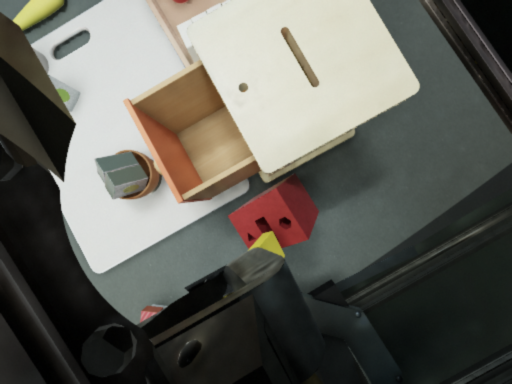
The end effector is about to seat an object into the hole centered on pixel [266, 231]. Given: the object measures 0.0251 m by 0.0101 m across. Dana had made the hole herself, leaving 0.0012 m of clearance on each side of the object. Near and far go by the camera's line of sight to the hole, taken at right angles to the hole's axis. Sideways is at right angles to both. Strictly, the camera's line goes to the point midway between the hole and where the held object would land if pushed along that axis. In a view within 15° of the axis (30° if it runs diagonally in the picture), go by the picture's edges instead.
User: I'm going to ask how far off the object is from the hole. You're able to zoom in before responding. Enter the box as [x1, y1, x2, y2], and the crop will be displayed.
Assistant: [230, 190, 330, 290]
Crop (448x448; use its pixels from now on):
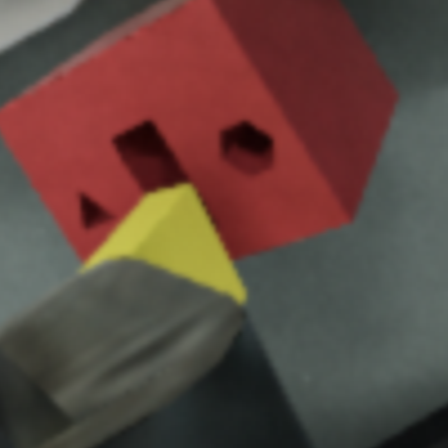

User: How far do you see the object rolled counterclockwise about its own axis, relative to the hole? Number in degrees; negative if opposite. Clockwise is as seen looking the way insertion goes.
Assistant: -7

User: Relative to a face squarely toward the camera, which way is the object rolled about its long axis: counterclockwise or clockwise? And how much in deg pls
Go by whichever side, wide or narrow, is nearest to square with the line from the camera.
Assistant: clockwise, 34°

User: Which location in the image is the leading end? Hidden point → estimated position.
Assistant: (199, 241)

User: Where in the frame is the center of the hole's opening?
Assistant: (164, 183)

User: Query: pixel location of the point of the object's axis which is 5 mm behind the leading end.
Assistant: (188, 256)

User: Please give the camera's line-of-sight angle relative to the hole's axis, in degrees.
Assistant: 40°

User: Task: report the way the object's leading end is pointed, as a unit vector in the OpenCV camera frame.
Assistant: [0.48, -0.30, 0.82]

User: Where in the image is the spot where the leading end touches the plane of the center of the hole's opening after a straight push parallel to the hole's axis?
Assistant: (220, 209)
